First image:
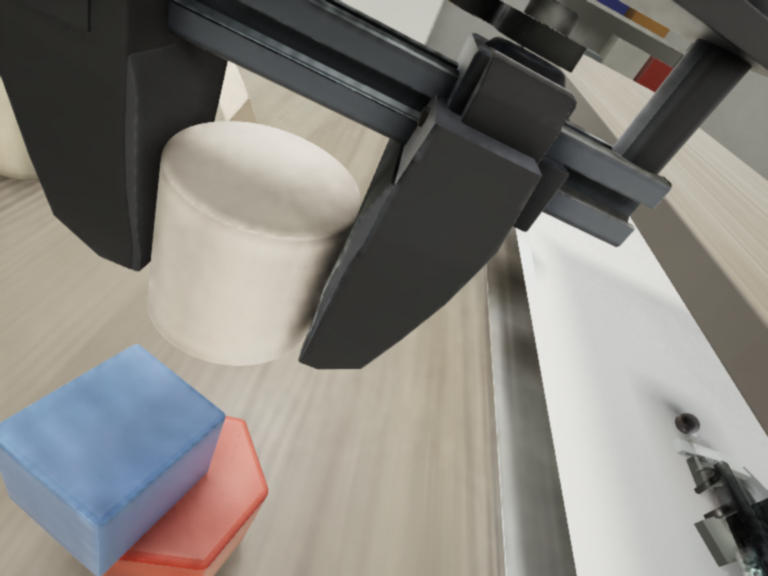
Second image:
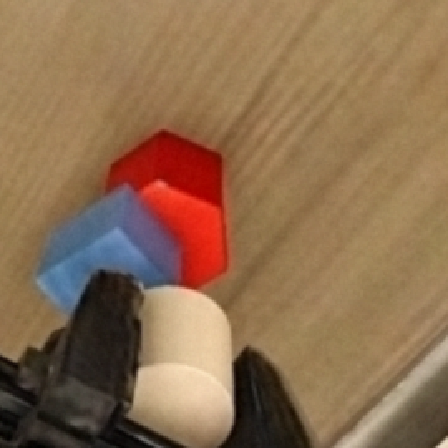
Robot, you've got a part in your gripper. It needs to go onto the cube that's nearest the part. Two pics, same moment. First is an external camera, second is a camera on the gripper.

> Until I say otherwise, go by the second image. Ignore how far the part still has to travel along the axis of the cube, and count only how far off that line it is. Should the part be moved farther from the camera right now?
Yes
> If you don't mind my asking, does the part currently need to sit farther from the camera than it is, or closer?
farther
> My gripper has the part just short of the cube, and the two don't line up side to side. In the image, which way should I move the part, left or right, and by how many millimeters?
Left, 17.8 mm
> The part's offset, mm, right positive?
17.8 mm
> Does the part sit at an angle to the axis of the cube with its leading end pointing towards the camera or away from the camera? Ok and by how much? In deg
1 degree towards
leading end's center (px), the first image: (235, 301)
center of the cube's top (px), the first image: (119, 420)
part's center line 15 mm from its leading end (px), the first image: (251, 243)
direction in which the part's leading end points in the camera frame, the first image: [-0.39, 0.68, 0.62]
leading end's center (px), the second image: (169, 335)
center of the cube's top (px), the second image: (106, 290)
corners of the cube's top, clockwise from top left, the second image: (31, 281), (118, 225), (180, 298), (94, 349)
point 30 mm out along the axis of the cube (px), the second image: (93, 355)
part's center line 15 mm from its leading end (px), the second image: (166, 375)
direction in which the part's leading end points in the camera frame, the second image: [0.07, -0.51, 0.86]
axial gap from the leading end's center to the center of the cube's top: 28.5 mm
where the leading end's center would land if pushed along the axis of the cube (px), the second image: (173, 274)
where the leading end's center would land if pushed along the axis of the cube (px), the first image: (213, 385)
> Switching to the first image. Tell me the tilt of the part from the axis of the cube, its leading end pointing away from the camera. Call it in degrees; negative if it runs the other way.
1
